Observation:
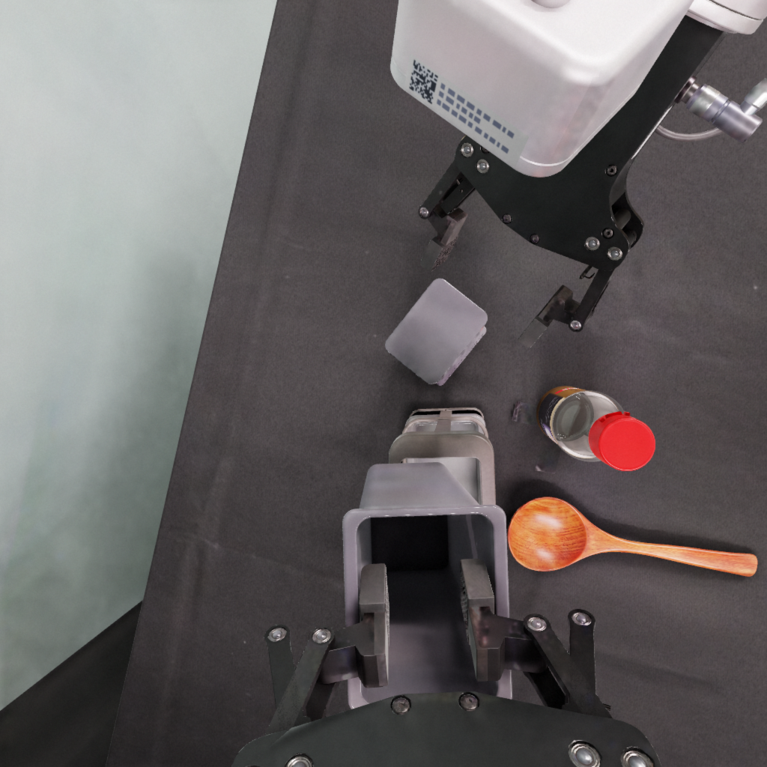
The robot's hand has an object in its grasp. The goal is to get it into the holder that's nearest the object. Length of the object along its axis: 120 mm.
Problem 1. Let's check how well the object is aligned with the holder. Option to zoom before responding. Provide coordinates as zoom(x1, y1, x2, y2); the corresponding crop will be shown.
zoom(260, 380, 560, 680)
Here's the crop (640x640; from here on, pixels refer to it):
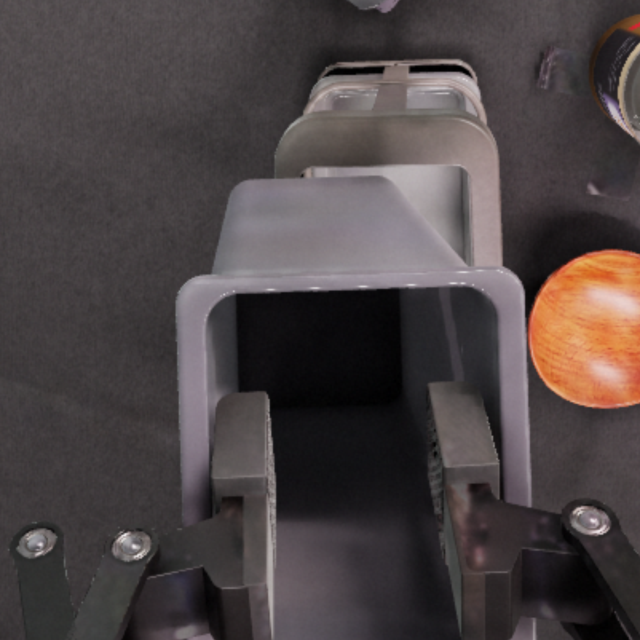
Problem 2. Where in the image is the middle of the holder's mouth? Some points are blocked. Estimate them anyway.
(387, 281)
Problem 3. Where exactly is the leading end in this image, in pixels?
(317, 292)
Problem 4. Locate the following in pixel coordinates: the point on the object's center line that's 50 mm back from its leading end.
(328, 351)
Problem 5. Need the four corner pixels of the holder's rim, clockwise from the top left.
(297, 167), (470, 164), (479, 396), (307, 394)
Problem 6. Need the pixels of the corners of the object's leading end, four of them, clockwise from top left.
(227, 179), (398, 174), (406, 406), (235, 411)
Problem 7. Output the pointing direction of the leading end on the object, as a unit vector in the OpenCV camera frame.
[0.00, 0.01, 1.00]
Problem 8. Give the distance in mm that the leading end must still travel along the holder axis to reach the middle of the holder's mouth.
20.1 mm
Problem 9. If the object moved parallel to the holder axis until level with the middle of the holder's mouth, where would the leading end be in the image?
(324, 271)
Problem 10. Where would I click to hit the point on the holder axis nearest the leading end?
(385, 303)
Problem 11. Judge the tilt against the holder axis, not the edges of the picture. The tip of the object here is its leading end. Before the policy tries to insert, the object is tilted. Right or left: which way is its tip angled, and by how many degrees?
Left, 7 degrees
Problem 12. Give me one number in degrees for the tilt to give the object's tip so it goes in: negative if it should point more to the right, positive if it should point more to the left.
-7°
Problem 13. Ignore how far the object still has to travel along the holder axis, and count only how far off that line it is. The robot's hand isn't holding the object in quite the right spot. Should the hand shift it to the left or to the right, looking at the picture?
It should shift it to the right.
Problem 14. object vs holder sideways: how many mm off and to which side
17.2 mm, left
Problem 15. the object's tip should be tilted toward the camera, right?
yes
